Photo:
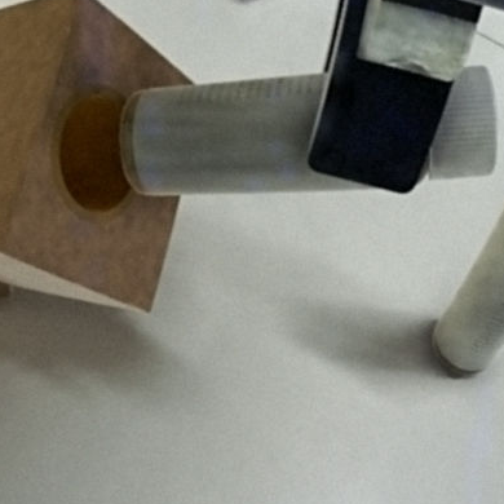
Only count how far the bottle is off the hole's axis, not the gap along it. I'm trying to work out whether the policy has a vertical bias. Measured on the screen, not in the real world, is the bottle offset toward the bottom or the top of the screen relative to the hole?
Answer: Top
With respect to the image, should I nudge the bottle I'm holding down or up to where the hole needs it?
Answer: down
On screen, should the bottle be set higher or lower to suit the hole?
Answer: lower
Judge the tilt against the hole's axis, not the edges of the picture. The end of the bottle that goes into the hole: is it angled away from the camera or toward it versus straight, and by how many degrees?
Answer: Toward the camera, 16°
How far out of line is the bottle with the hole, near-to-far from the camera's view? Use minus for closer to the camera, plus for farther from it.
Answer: +5.9 mm
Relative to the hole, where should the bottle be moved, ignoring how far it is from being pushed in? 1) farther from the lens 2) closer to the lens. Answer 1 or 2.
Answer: 2
